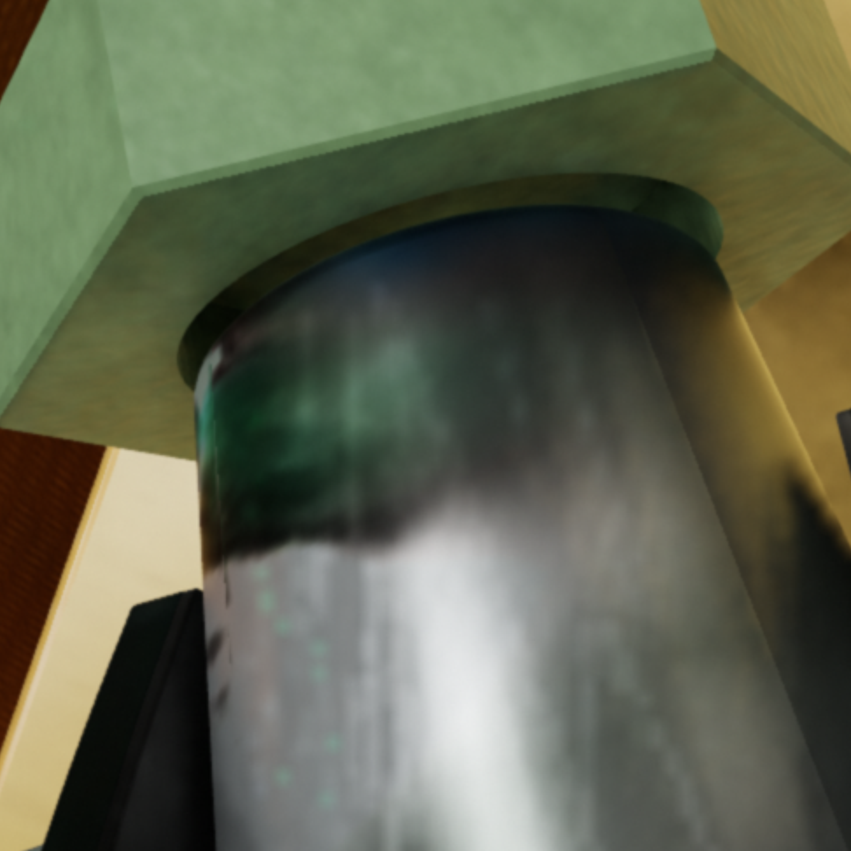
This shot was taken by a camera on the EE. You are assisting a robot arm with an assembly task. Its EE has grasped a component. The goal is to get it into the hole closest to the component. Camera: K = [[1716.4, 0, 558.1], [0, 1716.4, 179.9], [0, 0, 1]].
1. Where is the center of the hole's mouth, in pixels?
(457, 309)
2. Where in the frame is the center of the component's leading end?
(460, 335)
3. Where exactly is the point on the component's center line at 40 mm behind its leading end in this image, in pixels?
(560, 733)
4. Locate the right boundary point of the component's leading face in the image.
(713, 269)
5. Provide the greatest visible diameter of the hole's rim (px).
563 px
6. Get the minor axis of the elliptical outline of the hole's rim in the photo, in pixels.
203 px
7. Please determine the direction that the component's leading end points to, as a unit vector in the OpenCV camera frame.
[-0.25, -0.84, 0.49]
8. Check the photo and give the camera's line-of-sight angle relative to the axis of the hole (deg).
69°
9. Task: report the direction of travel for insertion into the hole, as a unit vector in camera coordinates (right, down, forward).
[-0.26, -0.87, 0.41]
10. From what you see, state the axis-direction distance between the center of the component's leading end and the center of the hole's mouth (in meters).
0.0029 m
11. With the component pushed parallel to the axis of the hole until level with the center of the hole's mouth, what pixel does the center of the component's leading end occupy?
(453, 309)
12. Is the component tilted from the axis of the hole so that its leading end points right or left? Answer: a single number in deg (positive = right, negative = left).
+1
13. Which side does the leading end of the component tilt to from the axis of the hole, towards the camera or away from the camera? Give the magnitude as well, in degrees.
away, 5°
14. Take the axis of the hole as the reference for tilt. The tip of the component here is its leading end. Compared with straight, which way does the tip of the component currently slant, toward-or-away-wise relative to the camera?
Away from the camera
